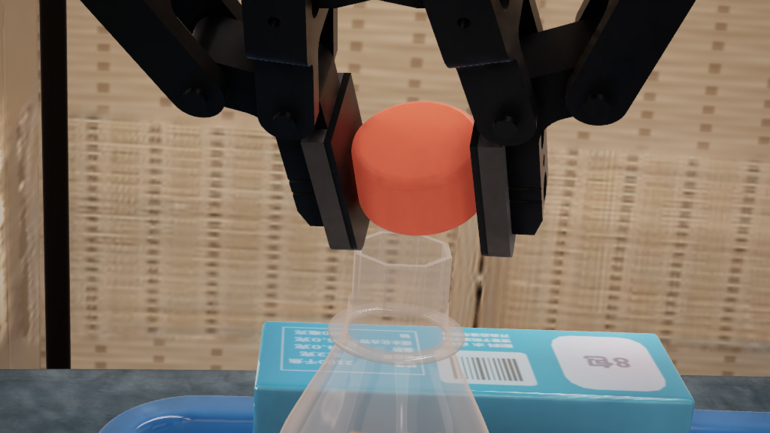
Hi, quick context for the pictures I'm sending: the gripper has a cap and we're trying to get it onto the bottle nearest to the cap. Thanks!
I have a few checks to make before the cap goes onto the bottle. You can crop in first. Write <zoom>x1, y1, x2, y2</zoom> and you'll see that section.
<zoom>260, 70, 530, 340</zoom>
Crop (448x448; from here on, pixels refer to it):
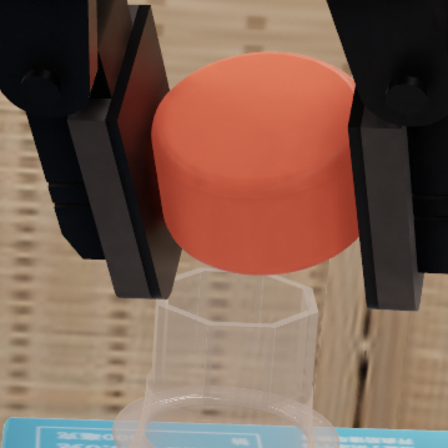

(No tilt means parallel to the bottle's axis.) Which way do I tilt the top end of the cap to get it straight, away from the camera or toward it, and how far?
Away from the camera, 24 degrees

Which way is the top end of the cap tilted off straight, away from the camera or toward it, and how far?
Toward the camera, 24 degrees

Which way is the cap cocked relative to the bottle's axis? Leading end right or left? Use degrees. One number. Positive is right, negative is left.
8

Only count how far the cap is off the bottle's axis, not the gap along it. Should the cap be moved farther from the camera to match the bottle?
Yes

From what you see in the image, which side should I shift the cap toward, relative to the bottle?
The left

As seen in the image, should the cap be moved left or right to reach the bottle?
Left

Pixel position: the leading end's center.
[270, 207]

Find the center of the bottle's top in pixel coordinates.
[237, 296]

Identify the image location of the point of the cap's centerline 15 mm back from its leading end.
[260, 123]

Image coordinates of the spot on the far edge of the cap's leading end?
[268, 139]

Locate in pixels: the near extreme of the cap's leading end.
[271, 280]

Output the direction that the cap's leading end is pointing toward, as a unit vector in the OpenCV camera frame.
[0.10, 0.73, 0.67]

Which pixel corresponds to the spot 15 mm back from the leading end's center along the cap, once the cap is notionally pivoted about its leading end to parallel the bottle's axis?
[278, 102]

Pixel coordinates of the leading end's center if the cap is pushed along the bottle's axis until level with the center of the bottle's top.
[262, 306]
